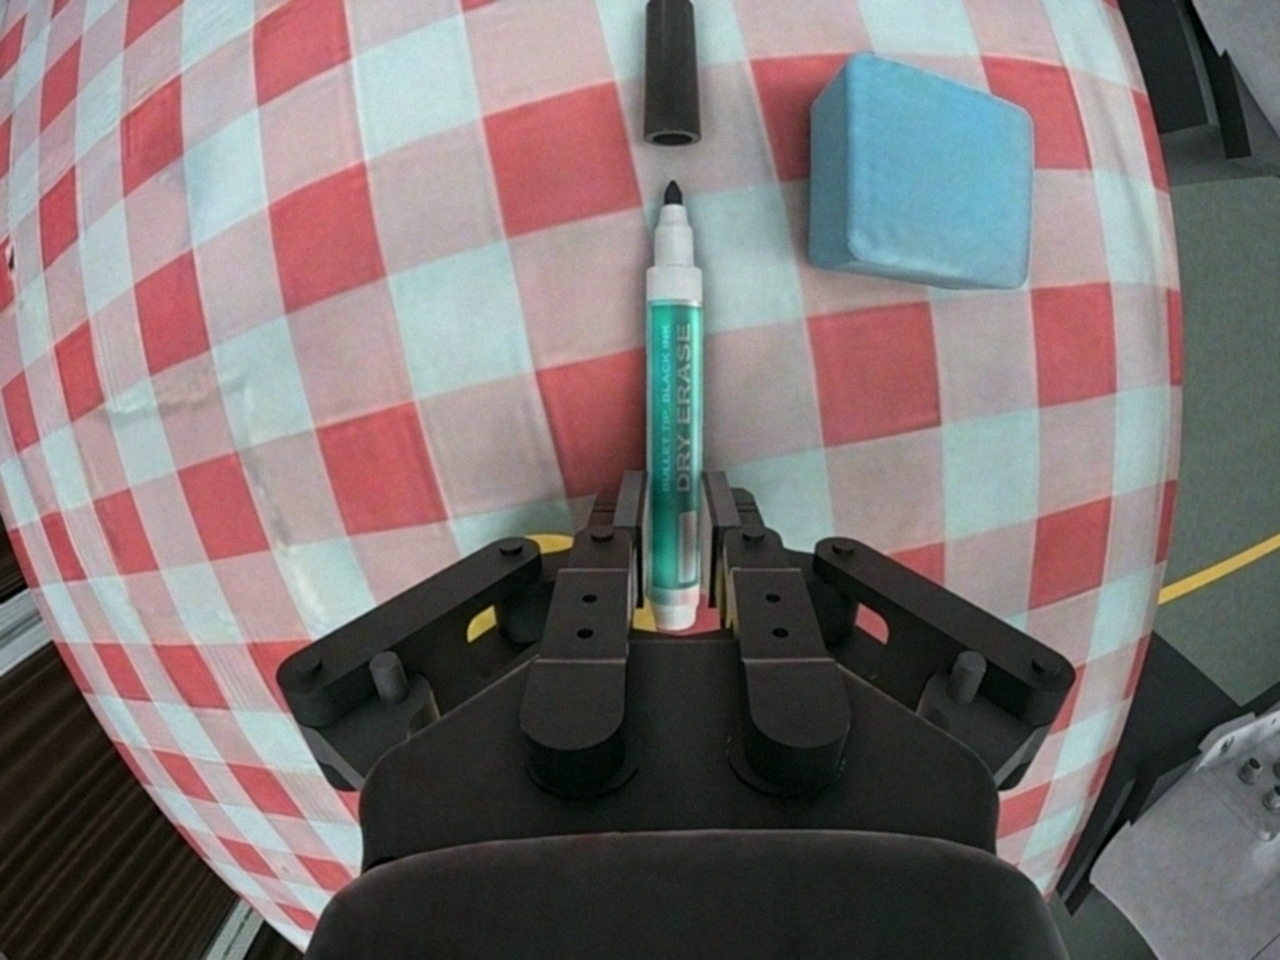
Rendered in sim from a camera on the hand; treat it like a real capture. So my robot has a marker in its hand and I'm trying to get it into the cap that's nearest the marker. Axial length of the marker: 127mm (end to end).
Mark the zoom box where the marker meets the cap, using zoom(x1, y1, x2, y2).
zoom(580, 110, 750, 280)
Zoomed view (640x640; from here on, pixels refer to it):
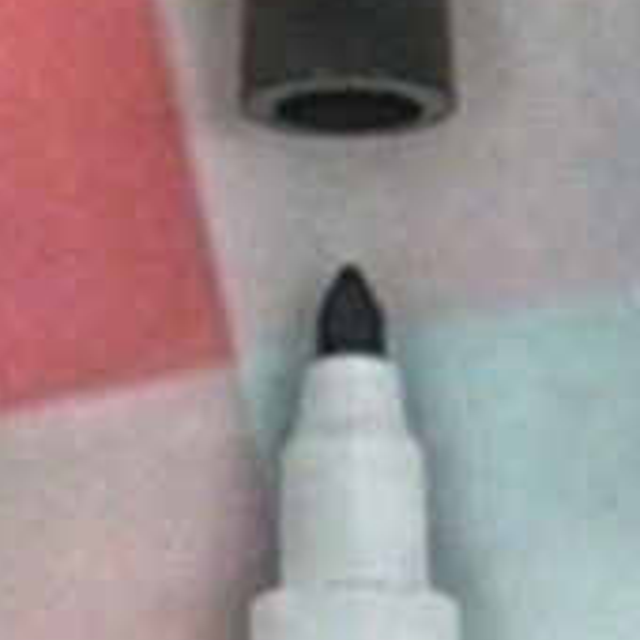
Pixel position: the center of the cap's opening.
(348, 109)
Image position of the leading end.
(349, 266)
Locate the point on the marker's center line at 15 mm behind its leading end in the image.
(352, 453)
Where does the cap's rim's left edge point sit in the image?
(271, 110)
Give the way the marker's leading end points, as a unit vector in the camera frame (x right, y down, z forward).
[-0.01, -0.98, -0.18]
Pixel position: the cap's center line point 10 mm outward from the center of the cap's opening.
(350, 236)
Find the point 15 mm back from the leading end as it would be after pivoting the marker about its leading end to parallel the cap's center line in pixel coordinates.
(351, 458)
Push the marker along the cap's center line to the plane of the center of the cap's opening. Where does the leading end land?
(348, 126)
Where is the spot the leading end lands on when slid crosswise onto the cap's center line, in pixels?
(350, 252)
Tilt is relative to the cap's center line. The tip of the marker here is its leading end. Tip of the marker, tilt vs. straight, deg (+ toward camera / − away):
-7°
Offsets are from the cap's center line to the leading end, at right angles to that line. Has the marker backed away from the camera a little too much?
Yes
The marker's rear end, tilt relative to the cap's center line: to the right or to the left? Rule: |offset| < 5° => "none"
none
